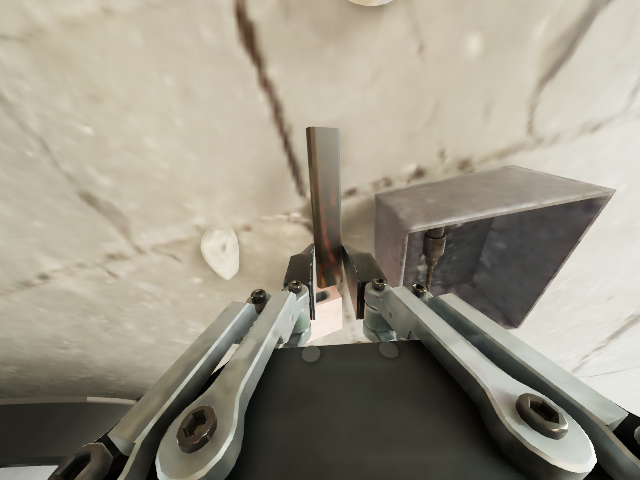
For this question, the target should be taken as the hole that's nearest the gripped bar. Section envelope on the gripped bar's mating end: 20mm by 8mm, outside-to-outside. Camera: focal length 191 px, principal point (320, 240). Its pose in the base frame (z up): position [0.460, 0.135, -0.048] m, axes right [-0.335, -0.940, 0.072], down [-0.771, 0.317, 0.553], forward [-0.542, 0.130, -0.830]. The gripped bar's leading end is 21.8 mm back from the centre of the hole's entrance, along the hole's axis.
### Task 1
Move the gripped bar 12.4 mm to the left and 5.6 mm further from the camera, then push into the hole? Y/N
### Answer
No. Swing the gripped bar's tail end 15 degrees nearer to the camera, pivoting on its leading end. Roll it 6 degrees clockwise, as seen from its tail end. Then make that move, and slide it straight in.

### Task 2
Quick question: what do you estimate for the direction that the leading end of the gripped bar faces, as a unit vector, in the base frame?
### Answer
[-0.92, 0.29, 0.27]

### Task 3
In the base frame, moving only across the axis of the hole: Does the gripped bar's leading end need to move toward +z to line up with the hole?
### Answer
no

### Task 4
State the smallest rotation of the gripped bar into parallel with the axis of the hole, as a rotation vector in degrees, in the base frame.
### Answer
[-4, -15, 2]

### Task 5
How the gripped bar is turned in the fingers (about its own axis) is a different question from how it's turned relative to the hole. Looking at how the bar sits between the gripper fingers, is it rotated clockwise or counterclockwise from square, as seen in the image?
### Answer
Counterclockwise

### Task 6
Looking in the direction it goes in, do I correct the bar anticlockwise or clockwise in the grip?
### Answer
clockwise

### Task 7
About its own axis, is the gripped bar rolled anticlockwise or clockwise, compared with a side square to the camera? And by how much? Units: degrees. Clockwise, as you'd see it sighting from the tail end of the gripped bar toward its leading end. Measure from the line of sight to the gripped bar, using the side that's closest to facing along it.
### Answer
anticlockwise, 27 degrees

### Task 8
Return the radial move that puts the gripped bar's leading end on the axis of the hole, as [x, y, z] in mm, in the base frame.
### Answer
[3.3, 11.9, -5.7]
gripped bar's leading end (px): (329, 283)
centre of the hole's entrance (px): (315, 298)
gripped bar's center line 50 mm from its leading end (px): (326, 216)
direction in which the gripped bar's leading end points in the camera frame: [0.06, 0.95, 0.32]
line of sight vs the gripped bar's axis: 59 degrees
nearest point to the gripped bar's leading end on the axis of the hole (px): (312, 279)
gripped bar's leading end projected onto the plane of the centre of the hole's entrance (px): (331, 302)
